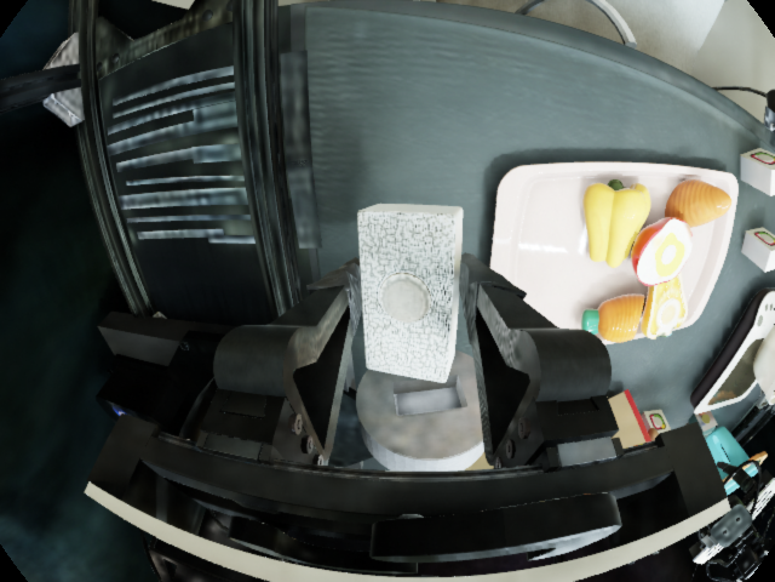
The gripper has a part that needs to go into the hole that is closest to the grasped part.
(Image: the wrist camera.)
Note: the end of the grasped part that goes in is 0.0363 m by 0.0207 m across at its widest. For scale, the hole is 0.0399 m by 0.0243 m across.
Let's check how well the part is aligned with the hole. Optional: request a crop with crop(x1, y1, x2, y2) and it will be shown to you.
crop(230, 130, 610, 510)
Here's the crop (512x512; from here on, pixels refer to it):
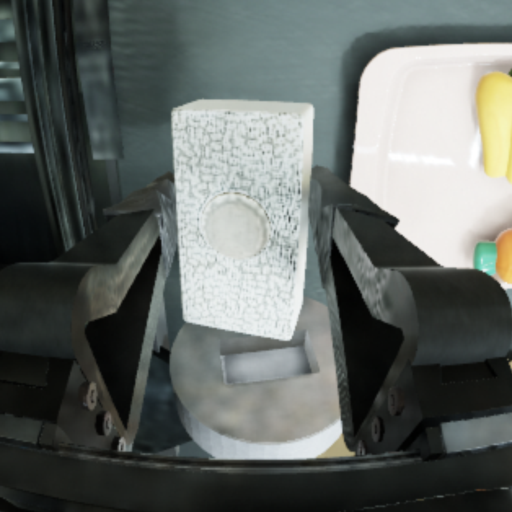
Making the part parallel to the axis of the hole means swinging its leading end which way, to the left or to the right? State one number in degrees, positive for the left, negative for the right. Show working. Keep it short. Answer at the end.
Leading end at (243, 314)
50 mm back along its center line: (245, 170)
If it were straight, that would be at (245, 184)
The difference has a component of 1.7 px to the left
At about 3.6 px/mm, that's 1.7 / 3.6 = 0.5 mm
Its tail end leans asin(0.5 / 50) = 1° that way, so its leading end points to the right
Final answer: 1
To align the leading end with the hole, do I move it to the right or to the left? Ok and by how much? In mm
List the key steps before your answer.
Leading end at (243, 314), hole at (268, 356)
Gap along the axis ≈ 39.6 mm
Pushed straight in, it lands at (242, 380)
Its miss has a component of 24.3 px to the left
Scale that way ≈ 2.42 px/mm
Offset = 24.3 / 2.42 = 10.0 mm
Final answer: right, 10.0 mm
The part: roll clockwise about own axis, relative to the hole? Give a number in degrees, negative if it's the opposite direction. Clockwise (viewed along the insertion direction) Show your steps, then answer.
Across its leading end, its midline runs from (194, 305) to (296, 323)
Matched to the hole, that would run from (190, 318) to (296, 310)
So it's rolled about 25° clockwise
Final answer: 25
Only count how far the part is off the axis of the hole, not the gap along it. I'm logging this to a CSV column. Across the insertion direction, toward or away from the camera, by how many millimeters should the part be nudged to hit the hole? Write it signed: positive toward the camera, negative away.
-13.3
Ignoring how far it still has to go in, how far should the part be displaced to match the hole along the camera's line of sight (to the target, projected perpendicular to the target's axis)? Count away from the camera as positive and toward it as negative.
+13.3 mm
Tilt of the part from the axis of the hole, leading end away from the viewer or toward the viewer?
toward
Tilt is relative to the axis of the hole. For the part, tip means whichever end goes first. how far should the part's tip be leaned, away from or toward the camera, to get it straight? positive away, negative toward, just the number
+11°
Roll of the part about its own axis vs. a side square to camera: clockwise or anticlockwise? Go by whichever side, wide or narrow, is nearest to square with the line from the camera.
clockwise
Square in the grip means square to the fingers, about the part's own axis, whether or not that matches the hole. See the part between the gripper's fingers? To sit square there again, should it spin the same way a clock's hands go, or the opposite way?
It should spin the opposite way to a clock's hands, by 15°.
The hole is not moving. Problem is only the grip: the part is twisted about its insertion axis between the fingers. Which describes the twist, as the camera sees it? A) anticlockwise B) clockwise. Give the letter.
B
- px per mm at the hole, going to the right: 2.4
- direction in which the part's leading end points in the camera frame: [0.02, 0.92, 0.39]
